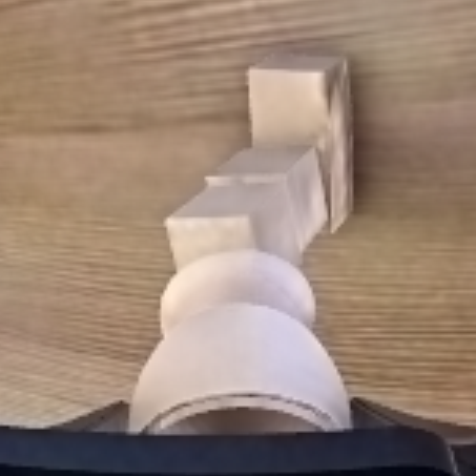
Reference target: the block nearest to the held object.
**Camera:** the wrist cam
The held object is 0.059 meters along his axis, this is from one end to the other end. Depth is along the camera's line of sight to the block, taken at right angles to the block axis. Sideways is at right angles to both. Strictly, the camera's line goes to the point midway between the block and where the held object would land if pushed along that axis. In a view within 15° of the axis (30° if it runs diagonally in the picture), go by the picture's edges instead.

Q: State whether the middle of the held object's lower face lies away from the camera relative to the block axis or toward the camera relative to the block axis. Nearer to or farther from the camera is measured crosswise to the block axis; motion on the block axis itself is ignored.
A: toward

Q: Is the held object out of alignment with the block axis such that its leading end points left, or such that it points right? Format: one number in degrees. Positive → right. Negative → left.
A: -22
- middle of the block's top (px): (214, 264)
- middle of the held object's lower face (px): (237, 312)
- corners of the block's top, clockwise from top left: (161, 219), (248, 217), (268, 308), (184, 305)
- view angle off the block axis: 39 deg
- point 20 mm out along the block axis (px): (182, 295)
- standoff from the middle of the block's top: 20.9 mm
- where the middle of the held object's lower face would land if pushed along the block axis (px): (268, 276)
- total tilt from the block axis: 26 deg
